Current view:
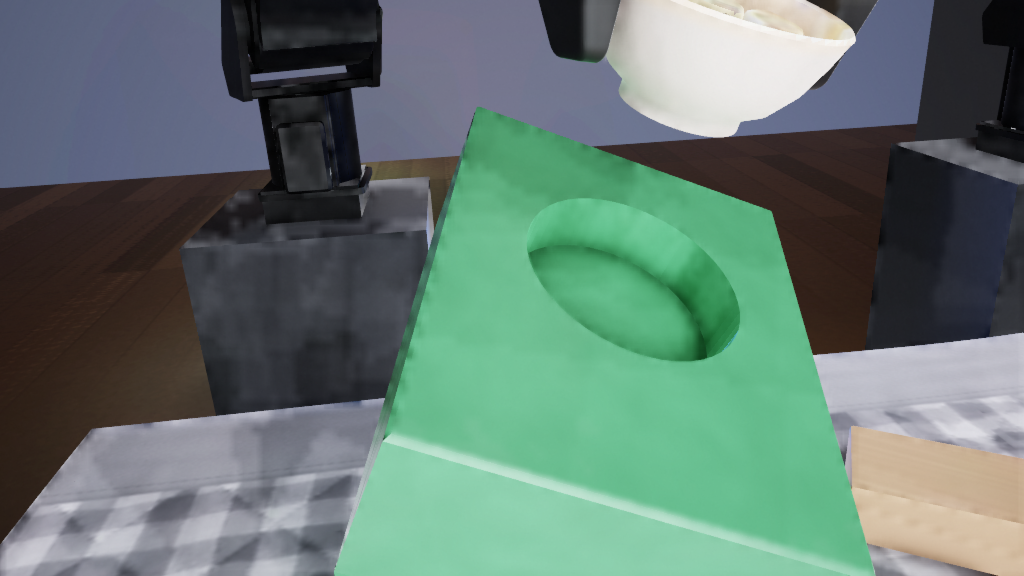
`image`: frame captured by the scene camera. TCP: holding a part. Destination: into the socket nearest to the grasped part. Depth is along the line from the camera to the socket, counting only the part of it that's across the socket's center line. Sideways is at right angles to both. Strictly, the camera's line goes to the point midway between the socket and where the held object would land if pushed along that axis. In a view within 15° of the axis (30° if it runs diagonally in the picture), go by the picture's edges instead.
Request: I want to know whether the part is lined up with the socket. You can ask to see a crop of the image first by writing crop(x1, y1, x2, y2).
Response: crop(380, 0, 930, 550)
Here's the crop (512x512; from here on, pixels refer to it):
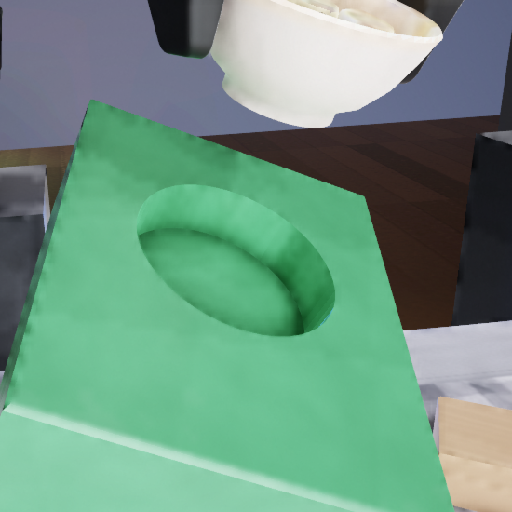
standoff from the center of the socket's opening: 24.5 mm
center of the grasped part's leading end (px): (277, 100)
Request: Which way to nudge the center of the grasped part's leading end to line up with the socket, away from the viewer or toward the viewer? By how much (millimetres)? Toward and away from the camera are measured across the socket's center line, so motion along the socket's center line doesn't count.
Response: 13.6 mm toward
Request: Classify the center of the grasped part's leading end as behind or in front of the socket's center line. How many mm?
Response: 13.6 mm behind
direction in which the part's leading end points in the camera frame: [-0.26, 0.80, 0.55]
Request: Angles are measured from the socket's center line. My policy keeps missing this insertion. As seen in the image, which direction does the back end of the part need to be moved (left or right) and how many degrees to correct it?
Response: Right, 7 degrees
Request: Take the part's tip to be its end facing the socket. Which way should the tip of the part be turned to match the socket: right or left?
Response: Left
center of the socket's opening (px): (237, 253)
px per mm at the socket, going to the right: 5.3
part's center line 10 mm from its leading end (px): (298, 48)
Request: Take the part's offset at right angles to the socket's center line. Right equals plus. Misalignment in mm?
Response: -7.6 mm
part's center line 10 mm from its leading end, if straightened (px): (303, 52)
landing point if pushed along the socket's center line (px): (222, 202)
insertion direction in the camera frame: [-0.32, 0.70, 0.64]
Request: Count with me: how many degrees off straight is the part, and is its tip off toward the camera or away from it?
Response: 5 degrees, toward the camera.
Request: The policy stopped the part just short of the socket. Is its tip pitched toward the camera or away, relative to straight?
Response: Its tip is pitched toward the camera.
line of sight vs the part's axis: 73 degrees
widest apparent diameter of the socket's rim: 218 px
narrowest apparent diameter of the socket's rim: 122 px
